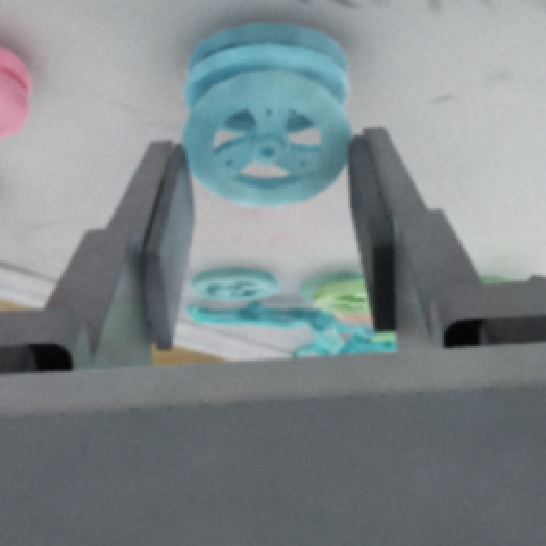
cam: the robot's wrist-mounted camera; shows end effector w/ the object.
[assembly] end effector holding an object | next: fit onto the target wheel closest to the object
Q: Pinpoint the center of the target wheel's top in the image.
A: (266, 105)
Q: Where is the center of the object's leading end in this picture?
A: (267, 134)
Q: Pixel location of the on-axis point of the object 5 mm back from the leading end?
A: (267, 152)
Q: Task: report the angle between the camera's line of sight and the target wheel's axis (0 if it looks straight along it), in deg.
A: 62.4
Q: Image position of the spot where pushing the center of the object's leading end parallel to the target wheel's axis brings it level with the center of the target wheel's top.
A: (266, 106)
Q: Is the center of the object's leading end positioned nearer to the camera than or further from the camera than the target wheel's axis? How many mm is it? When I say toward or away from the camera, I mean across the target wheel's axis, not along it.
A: 0.5 mm further
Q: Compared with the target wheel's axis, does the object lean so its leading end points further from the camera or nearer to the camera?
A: further
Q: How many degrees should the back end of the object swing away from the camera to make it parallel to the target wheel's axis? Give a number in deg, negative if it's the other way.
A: 24.6
